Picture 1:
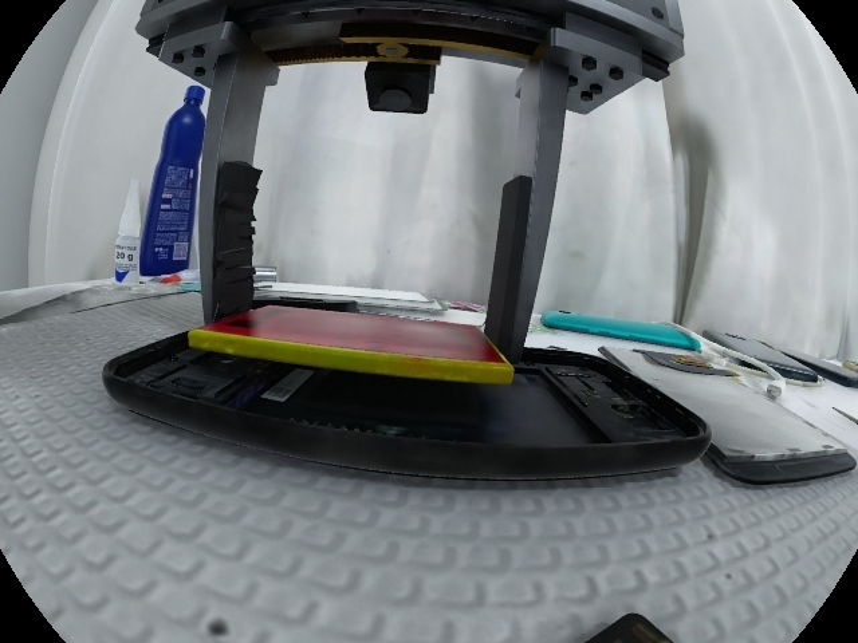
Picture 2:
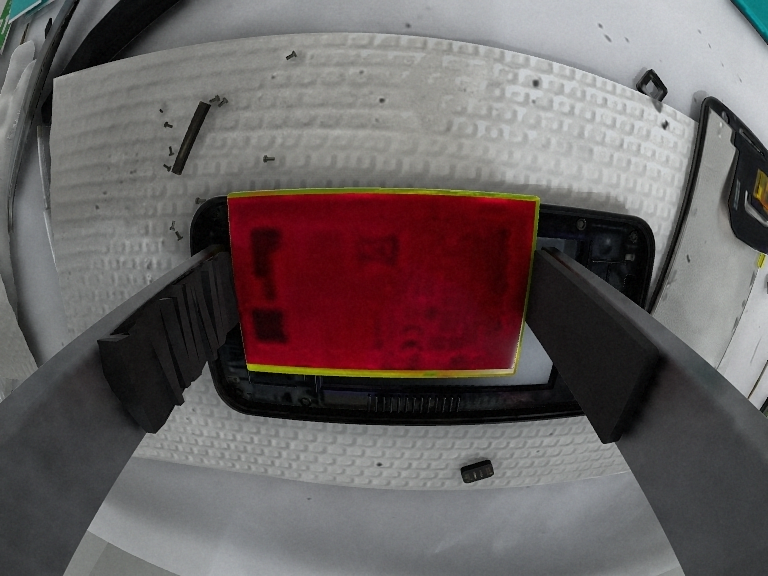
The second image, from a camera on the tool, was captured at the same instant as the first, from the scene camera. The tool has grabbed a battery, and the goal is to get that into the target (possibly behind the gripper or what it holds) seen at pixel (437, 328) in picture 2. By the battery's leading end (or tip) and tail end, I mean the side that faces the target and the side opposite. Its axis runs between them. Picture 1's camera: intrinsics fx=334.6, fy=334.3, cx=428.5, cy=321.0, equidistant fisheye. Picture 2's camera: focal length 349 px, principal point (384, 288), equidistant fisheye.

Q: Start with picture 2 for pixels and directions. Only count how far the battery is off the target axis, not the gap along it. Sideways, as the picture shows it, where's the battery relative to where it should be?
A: Too far left
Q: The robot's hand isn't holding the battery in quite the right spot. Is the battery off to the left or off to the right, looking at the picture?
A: It's off to the left.
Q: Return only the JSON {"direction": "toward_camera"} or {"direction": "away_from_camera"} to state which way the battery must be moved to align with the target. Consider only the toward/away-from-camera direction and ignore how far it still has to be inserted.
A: {"direction": "away_from_camera"}
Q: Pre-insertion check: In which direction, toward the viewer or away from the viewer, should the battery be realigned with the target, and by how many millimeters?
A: Away from the viewer, 14.8 mm
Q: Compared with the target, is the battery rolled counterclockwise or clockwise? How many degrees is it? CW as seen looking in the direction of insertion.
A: Counterclockwise, 1 deg
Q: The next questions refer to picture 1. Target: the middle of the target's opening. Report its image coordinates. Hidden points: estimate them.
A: (405, 367)
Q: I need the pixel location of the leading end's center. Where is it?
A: (354, 343)
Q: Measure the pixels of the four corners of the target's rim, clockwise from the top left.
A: (88, 367), (232, 317), (596, 353), (726, 433)
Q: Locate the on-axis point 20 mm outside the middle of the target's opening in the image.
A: (413, 284)
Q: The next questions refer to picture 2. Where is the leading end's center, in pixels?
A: (381, 286)
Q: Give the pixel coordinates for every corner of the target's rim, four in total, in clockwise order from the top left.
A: (186, 203), (659, 224), (610, 410), (220, 410)
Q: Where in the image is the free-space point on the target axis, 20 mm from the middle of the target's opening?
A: (448, 366)
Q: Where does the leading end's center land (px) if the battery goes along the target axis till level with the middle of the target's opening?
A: (381, 284)
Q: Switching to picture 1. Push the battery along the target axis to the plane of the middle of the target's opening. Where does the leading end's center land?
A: (354, 348)
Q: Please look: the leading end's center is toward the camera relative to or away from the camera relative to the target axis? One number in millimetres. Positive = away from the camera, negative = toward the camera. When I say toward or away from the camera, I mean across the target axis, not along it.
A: +13.8
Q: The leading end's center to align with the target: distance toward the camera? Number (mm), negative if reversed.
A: +13.8
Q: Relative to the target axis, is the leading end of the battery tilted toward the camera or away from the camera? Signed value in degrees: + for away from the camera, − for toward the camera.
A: 0
